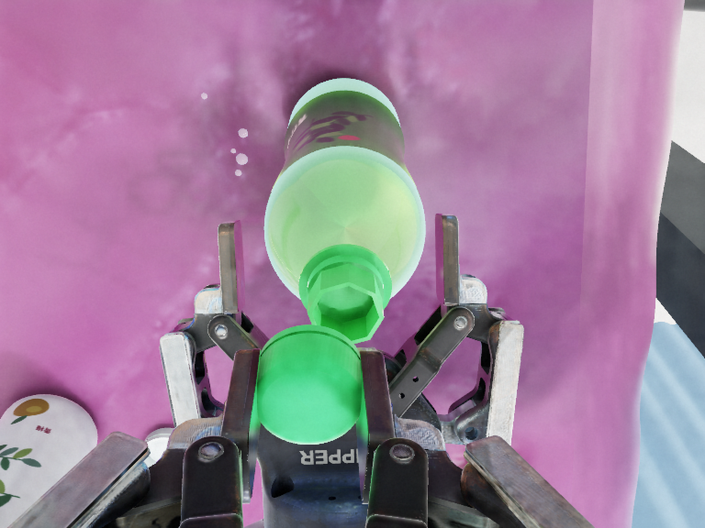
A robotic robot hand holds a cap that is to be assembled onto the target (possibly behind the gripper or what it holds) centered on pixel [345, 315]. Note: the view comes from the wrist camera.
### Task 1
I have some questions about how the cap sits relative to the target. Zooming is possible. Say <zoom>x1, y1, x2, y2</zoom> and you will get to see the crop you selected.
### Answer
<zoom>240, 230, 460, 450</zoom>
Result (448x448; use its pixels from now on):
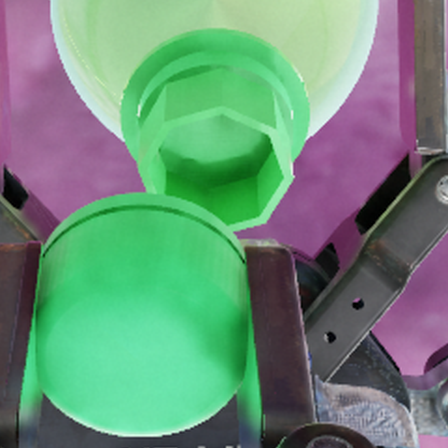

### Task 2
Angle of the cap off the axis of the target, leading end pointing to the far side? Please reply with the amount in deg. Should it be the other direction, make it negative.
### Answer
-1

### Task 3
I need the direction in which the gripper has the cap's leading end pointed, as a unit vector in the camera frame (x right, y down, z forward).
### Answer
[-0.02, -0.49, 0.87]

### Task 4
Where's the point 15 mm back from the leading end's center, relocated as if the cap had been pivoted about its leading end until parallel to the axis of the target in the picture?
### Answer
[139, 351]

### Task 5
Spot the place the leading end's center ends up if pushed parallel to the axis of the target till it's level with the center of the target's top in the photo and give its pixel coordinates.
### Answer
[151, 170]

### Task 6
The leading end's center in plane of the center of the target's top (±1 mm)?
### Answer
No

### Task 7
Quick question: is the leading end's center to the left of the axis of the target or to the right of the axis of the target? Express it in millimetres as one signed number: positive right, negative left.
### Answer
-10.1

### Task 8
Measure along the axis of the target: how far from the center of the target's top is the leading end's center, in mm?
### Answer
28.7 mm

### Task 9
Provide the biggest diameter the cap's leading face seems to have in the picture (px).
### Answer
214 px

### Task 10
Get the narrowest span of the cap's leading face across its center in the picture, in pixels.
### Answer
169 px

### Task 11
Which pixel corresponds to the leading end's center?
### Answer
[144, 280]

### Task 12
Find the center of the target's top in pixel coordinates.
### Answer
[215, 173]

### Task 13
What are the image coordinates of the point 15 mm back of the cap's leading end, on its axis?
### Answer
[139, 353]
